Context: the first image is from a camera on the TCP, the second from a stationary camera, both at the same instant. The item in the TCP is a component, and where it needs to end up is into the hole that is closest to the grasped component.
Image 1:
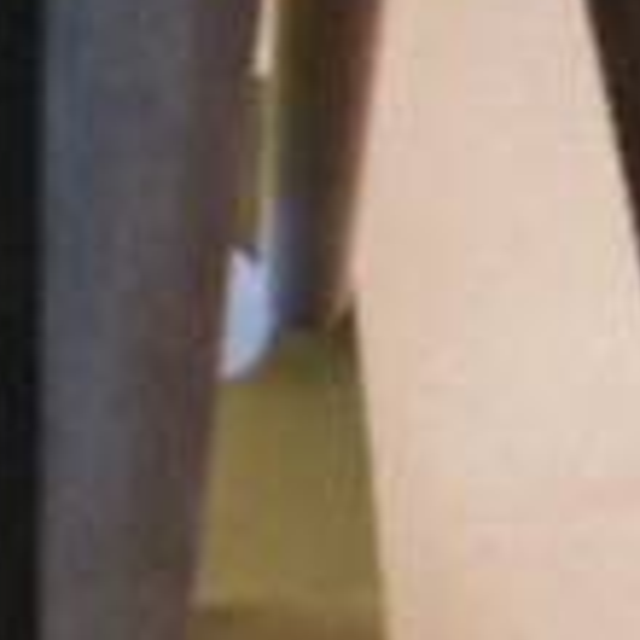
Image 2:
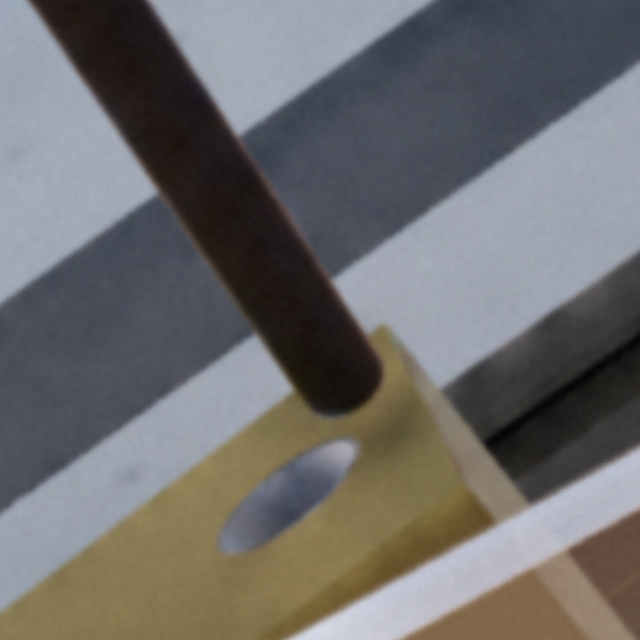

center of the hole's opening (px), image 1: [189, 310]
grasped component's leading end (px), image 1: [302, 302]
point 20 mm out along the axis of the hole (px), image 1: [165, 120]
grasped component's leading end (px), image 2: [356, 400]
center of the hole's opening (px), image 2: [288, 495]
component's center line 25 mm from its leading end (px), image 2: [112, 36]
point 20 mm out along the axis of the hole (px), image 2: [69, 220]
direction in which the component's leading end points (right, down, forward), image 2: [0.51, 0.80, 0.32]
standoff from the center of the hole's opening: 2.4 mm
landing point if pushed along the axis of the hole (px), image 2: [382, 433]
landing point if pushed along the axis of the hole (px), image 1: [304, 323]
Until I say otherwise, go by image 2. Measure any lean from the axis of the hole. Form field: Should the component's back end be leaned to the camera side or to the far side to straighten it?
The back end should be leaned 2° to the far side.
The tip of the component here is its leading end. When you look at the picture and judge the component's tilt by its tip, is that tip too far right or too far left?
The tip is too far left.
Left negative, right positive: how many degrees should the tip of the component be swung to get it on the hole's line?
4°
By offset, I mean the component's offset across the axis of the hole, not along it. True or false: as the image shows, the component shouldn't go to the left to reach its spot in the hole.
False
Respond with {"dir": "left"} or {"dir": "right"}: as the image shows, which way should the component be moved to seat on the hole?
{"dir": "left"}
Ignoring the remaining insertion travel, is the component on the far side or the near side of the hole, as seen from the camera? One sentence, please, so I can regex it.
It is on the near side.
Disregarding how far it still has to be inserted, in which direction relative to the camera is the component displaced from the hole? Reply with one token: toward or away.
toward
